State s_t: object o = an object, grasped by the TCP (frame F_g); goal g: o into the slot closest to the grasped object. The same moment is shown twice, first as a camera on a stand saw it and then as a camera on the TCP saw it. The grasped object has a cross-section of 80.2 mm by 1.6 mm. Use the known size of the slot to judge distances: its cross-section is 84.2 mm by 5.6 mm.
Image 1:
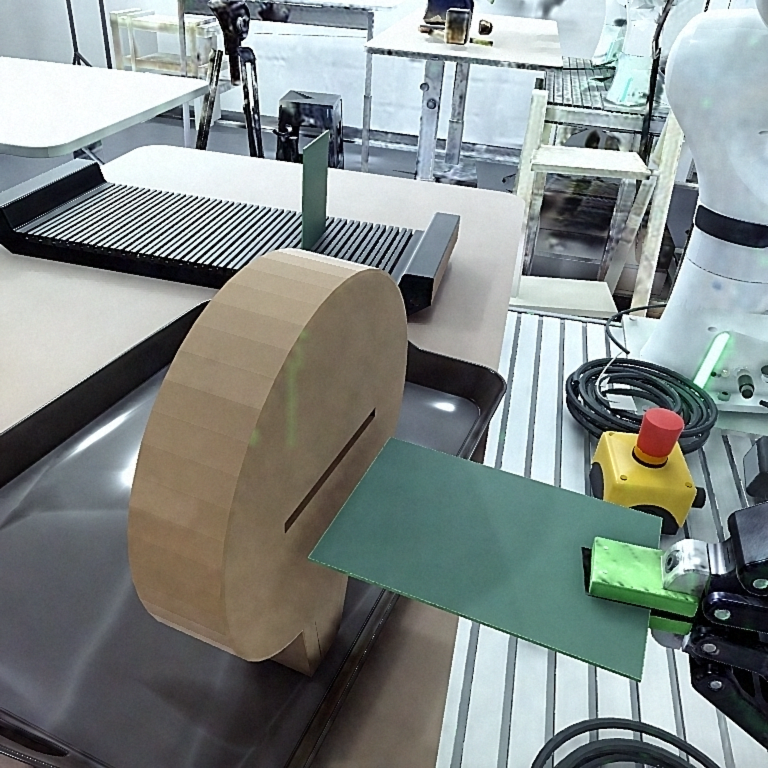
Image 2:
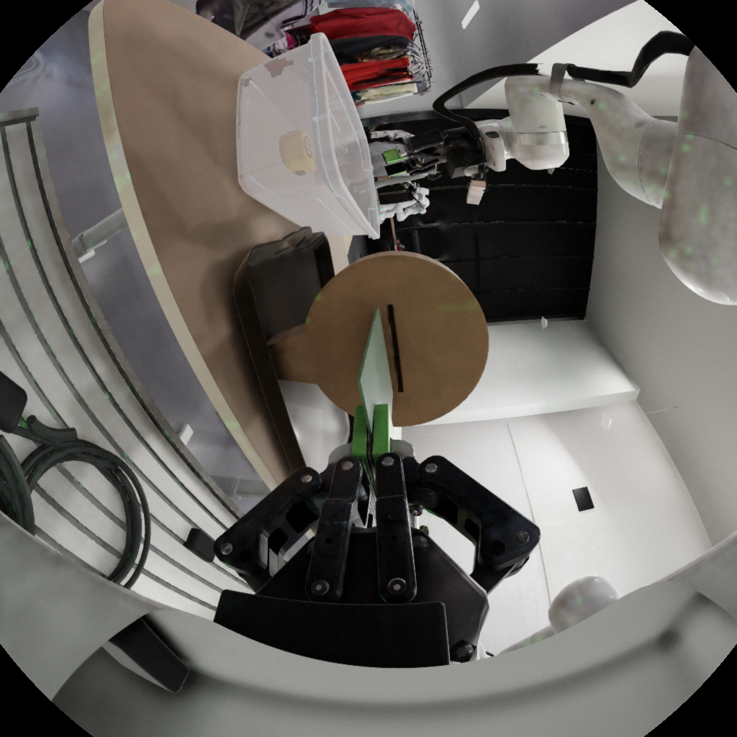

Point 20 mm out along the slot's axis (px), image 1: (378, 478)
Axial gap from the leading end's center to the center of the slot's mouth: 11.0 mm
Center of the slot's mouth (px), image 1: (334, 463)
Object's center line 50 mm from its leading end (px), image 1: (468, 530)
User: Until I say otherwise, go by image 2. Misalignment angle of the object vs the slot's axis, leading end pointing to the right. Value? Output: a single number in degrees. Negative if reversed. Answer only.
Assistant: -1
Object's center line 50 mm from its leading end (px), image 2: (381, 381)
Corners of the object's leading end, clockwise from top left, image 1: (390, 436), (389, 439), (307, 560), (307, 557)
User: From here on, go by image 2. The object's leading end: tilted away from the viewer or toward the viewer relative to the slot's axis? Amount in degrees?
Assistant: 0°
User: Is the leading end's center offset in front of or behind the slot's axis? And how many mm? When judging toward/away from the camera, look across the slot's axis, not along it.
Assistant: In front, 2.8 mm
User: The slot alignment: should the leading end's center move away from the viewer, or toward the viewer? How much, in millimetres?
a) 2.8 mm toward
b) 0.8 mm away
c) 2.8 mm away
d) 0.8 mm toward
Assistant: c
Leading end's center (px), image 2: (385, 352)
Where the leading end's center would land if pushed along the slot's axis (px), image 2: (386, 346)
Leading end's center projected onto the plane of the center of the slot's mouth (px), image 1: (329, 483)
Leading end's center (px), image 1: (353, 492)
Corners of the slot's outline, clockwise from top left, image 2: (385, 304), (392, 304), (403, 392), (397, 392)
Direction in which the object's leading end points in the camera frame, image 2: [0.10, -0.45, 0.89]
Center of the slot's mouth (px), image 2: (395, 351)
